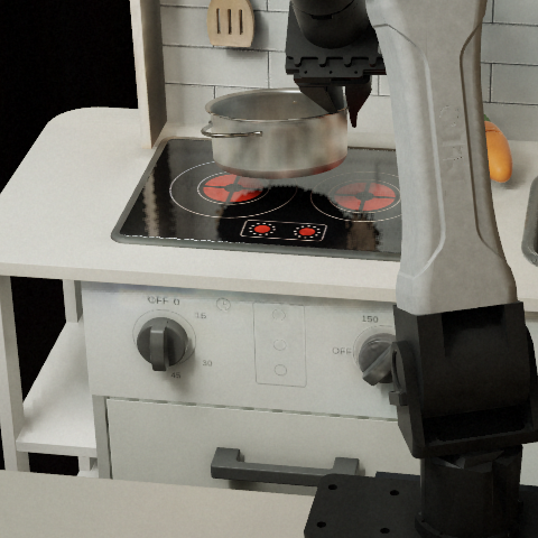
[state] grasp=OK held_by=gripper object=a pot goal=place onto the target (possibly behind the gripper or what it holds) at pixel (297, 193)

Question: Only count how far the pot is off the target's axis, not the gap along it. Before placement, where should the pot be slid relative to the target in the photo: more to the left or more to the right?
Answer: It should be slid more to the right.
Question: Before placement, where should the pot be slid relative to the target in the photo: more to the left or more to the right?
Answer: It should be slid more to the right.
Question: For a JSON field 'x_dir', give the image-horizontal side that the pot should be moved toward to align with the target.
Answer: right
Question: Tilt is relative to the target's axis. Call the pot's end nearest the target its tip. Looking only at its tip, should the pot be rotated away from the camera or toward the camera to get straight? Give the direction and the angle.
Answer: Away from the camera, 12°
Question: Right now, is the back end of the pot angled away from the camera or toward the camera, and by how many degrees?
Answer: Away from the camera, 12 degrees
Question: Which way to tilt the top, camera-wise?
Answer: Toward the camera.
